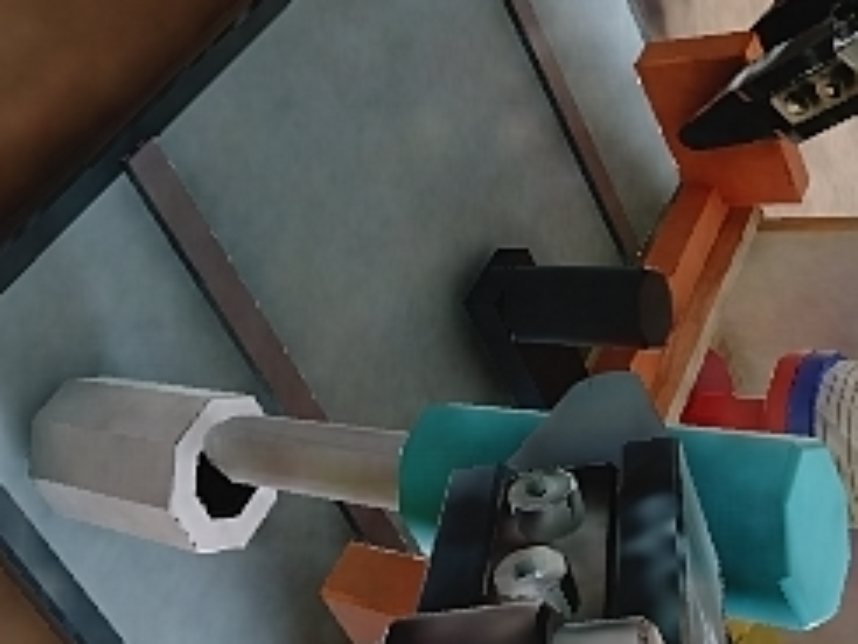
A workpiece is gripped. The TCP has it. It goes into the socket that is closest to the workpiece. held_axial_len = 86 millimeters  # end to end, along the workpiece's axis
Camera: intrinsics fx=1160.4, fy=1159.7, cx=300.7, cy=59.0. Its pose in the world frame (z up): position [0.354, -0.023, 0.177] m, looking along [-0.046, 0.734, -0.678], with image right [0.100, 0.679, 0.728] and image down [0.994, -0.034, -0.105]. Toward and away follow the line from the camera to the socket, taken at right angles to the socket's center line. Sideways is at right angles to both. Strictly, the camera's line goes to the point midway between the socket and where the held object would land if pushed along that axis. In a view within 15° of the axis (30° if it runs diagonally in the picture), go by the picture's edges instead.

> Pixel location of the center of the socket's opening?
(228, 472)

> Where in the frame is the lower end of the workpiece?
(215, 443)

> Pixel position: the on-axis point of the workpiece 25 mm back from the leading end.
(344, 462)

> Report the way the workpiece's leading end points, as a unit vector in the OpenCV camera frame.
[-0.73, 0.12, 0.67]

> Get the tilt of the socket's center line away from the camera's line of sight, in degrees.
44.3

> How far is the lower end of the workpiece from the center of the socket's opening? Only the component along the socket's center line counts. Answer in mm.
3 mm

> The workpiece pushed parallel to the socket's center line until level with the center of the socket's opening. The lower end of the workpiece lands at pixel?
(203, 441)

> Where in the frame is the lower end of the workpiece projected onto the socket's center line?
(240, 474)

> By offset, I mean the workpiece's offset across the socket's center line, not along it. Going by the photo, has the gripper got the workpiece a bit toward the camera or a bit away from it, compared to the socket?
A bit toward the camera, 6 mm.

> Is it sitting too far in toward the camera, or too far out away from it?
Too far in toward the camera

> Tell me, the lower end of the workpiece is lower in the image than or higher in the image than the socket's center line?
higher

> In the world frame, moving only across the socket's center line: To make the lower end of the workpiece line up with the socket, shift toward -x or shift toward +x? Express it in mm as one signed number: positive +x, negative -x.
+6

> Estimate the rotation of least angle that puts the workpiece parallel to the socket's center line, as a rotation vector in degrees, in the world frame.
[0, 1, 0]

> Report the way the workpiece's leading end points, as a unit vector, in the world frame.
[0.02, -0.01, -1.00]

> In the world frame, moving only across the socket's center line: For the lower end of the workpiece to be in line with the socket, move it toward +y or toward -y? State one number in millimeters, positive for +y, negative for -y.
+4

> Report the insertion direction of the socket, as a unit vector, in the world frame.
[0.00, 0.00, -1.00]

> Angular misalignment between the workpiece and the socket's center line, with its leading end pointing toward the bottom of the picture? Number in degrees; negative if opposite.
+1.1
